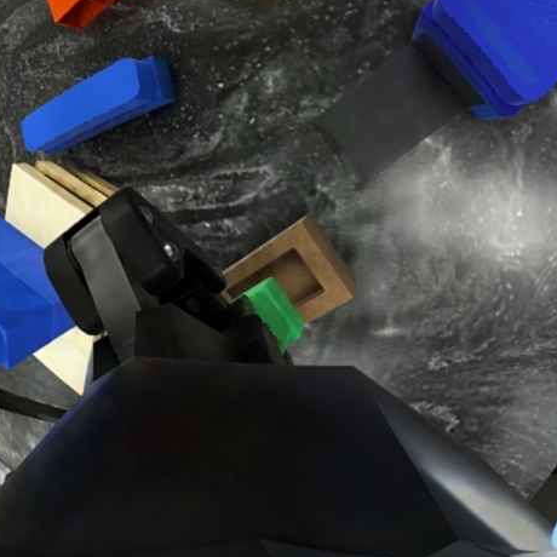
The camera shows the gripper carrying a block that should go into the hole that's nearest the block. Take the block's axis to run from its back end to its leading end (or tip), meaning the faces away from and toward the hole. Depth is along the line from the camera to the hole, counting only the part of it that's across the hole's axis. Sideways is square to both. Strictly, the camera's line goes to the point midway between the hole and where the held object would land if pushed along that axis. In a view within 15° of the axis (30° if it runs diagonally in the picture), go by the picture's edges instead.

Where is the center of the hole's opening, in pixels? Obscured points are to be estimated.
x=267, y=295

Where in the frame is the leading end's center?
x=242, y=326

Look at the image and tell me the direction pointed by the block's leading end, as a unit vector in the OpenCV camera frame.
[0.22, -0.15, 0.96]

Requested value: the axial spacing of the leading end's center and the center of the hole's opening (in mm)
29

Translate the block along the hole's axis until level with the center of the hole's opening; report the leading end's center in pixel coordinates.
x=258, y=305

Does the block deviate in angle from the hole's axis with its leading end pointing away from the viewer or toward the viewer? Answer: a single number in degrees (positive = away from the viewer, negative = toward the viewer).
6

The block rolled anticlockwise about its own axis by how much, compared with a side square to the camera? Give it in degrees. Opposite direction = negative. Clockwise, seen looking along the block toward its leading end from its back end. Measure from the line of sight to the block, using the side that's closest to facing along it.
-24

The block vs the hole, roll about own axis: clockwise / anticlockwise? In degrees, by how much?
0°

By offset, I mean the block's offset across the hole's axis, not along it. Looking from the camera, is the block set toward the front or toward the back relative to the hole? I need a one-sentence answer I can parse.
It is set toward the back.

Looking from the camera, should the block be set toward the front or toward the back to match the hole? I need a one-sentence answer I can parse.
It should be set toward the front.
